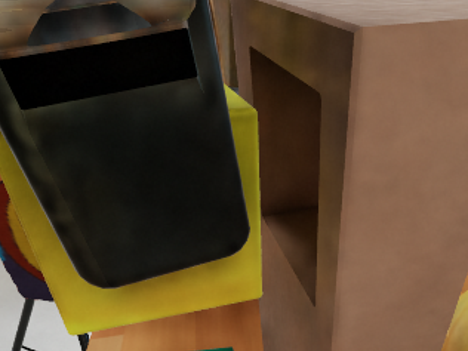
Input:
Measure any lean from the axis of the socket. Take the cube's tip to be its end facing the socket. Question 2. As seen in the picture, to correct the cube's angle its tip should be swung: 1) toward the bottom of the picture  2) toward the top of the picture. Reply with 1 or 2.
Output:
2

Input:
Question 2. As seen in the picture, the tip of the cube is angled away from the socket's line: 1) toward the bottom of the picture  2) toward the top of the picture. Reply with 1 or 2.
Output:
1

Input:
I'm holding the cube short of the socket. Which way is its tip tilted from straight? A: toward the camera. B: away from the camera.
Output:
B
